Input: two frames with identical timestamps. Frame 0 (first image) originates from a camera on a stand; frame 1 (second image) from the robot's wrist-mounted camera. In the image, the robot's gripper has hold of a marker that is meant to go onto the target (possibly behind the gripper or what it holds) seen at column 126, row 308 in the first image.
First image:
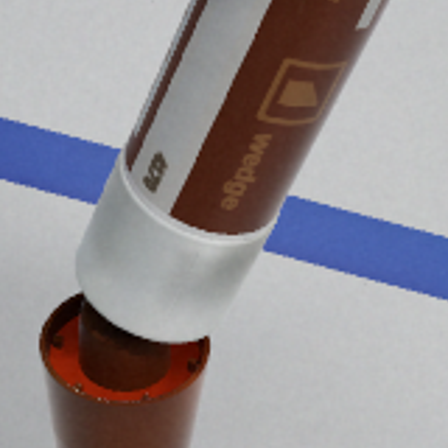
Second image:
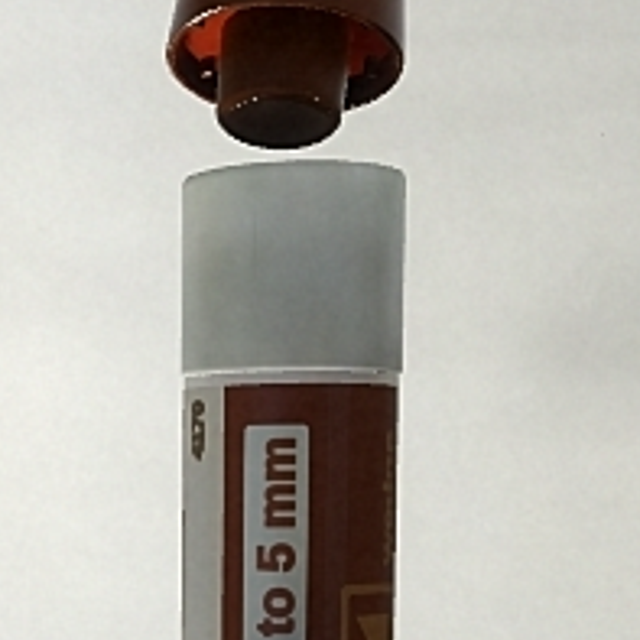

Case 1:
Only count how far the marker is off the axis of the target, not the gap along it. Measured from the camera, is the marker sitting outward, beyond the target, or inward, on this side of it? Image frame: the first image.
Outward
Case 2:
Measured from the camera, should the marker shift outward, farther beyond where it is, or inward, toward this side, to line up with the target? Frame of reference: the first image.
Inward
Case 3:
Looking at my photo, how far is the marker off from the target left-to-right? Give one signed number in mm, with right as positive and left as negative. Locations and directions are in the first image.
+2.7 mm
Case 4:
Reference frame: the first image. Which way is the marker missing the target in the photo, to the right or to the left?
It's missing it to the right.
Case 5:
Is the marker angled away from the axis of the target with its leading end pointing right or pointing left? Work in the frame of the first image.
left
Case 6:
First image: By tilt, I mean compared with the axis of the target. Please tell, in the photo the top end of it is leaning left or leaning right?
right
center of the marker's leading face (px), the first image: [152, 282]
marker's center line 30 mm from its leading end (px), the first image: [249, 82]
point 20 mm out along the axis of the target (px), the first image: [129, 172]
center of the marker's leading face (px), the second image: [292, 177]
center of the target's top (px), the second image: [277, 125]
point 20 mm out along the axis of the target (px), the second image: [252, 362]
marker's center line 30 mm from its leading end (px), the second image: [287, 549]
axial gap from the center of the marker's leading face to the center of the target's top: 3.2 mm
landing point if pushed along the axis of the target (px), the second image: [296, 140]
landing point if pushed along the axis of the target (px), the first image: [151, 303]
